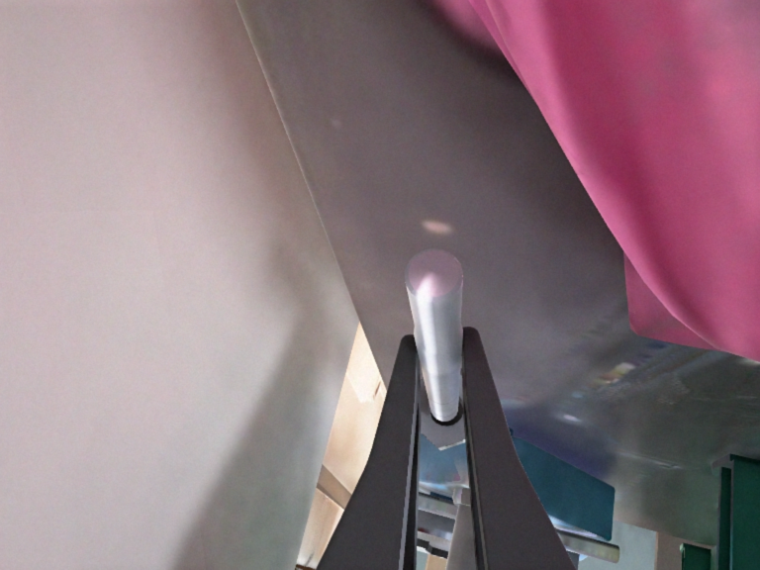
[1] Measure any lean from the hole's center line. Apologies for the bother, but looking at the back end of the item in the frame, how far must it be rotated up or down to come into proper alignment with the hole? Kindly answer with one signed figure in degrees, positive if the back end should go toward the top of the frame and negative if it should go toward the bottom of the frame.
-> -4°
